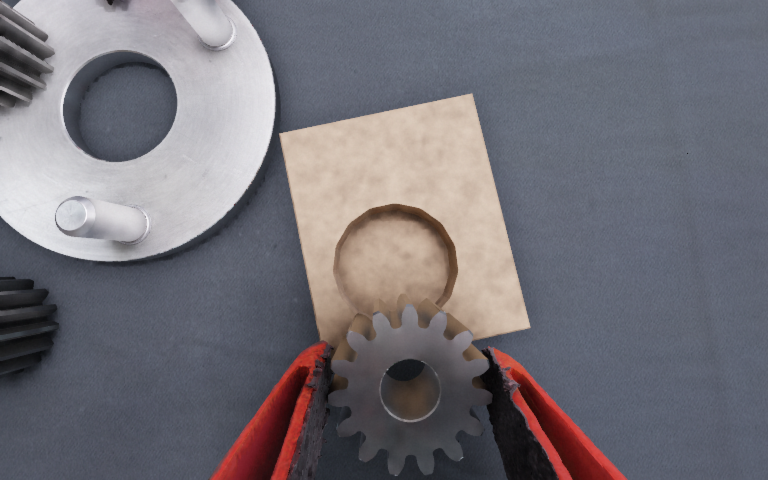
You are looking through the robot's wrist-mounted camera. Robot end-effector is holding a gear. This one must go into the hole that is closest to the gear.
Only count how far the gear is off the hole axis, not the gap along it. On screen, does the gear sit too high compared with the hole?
No

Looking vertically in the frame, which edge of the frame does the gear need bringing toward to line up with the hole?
The top edge

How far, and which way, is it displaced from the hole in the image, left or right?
2.4 mm right

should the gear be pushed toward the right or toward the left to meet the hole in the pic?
toward the left
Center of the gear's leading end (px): (403, 357)
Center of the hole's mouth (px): (395, 265)
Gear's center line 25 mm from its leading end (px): (410, 389)
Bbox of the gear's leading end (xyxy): [340, 293, 466, 422]
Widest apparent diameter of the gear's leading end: 129 px
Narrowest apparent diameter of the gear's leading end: 126 px
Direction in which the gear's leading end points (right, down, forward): [-0.01, 0.06, 1.00]
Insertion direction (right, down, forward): [0.00, 0.08, 1.00]

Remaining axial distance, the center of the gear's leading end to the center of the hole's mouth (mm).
Unclear when looking along the axis: probably 0 to 11 mm. A side view would help.
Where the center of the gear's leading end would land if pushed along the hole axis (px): (402, 355)
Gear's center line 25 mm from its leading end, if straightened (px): (409, 387)
